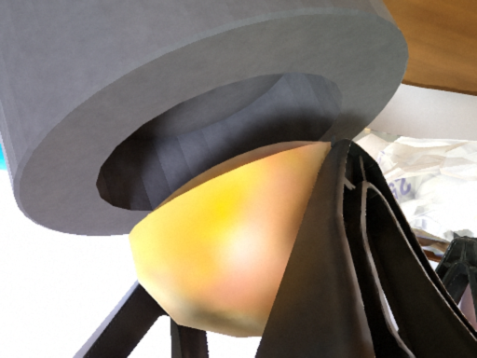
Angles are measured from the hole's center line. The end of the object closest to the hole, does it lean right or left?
It leans left.

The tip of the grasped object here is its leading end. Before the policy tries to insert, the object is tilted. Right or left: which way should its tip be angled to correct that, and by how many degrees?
Right, 2.1 degrees

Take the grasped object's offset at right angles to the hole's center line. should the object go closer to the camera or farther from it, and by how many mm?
closer to the camera, 9.9 mm

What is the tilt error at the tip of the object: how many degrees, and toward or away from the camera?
3.5° toward the camera
